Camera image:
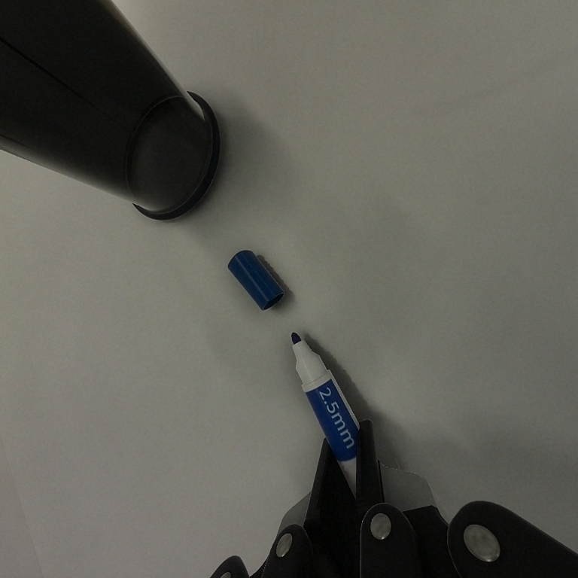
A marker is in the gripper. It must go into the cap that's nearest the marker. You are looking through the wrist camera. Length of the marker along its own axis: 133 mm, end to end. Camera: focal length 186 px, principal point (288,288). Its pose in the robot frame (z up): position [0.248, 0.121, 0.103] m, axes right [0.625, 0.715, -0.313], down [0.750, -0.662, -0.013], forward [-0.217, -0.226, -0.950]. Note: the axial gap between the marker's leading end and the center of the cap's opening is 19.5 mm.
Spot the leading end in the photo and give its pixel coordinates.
(292,332)

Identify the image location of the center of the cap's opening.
(273,301)

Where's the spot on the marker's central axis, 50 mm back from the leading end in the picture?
(345,436)

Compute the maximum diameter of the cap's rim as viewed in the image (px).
25 px

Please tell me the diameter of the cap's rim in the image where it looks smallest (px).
5 px

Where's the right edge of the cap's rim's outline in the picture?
(283,293)

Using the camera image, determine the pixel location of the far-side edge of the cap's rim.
(275,303)

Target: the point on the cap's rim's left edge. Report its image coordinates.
(263,309)

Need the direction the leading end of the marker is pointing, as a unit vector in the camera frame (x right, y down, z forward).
[-0.45, -0.83, 0.34]

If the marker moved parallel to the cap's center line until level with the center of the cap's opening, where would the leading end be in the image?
(270,304)

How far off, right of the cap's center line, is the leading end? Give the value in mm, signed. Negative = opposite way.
-2

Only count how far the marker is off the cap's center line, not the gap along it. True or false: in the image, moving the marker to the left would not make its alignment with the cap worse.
False

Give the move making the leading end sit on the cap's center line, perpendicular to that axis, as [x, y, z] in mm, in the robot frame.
[0.0, 2.0, -1.3]

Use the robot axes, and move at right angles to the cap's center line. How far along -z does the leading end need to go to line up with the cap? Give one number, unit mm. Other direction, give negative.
+1

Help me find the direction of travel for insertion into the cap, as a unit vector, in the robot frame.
[-1.00, 0.00, 0.00]

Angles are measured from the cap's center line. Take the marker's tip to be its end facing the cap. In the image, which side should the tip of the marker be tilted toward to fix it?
Left

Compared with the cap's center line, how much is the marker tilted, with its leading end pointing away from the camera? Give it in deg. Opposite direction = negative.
+7

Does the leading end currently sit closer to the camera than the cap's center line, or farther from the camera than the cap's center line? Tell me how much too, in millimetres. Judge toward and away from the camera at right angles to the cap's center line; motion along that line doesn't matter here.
Hard to tell from this view: somewhere between 6 mm closer and 6 mm farther. I'd look again from closer, or from another side.
